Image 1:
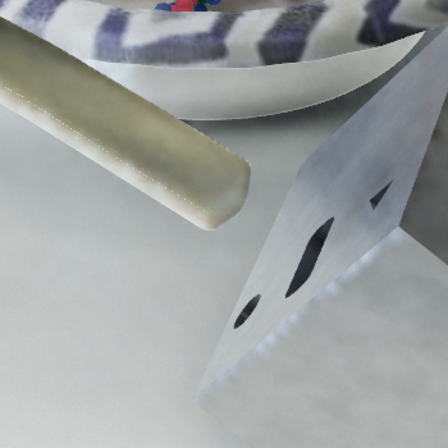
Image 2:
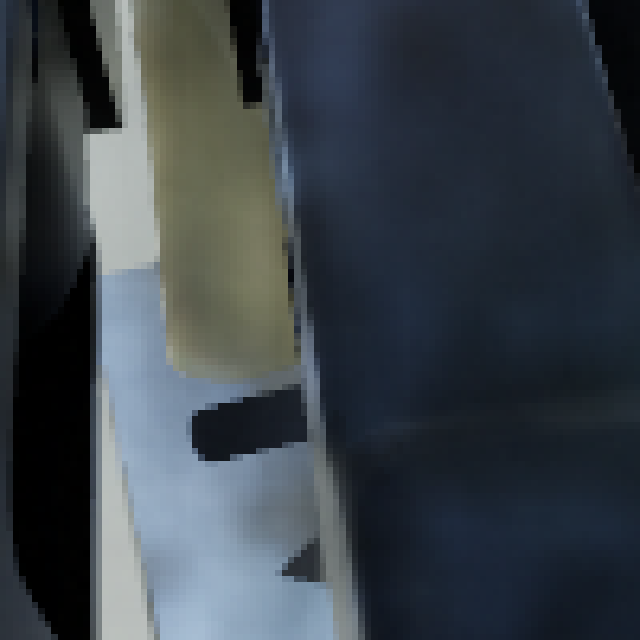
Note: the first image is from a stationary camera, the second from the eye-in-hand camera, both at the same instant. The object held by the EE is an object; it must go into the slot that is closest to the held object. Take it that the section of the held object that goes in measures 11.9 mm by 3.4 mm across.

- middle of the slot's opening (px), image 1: (310, 256)
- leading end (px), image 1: (244, 204)
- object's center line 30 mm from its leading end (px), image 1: (39, 80)
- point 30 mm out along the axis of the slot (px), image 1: (128, 116)
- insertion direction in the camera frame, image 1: [0.76, 0.60, 0.24]
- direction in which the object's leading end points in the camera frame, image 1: [0.85, 0.52, 0.13]
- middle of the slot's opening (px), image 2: (267, 420)
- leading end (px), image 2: (241, 374)
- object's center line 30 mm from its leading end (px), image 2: (216, 95)
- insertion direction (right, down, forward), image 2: [-0.02, 0.74, 0.67]
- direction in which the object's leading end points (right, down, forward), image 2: [0.02, 0.84, 0.55]
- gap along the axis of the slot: 11.8 mm
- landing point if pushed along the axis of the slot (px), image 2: (247, 449)
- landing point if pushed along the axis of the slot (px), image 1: (315, 259)
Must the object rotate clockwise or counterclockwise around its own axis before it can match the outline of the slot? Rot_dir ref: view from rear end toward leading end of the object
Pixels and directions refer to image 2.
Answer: counterclockwise
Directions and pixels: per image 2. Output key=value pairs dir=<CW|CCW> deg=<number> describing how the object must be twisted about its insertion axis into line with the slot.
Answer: dir=CCW deg=11
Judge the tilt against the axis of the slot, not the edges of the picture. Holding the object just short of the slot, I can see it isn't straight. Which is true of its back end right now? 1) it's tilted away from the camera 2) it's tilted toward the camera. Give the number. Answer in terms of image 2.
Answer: 1
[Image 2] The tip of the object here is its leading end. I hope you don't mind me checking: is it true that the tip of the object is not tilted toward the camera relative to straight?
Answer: No
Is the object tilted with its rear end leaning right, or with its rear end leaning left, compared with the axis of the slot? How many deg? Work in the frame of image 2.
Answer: left, 1°
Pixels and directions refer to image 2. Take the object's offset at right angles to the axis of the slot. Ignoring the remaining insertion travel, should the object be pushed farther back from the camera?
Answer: Yes.
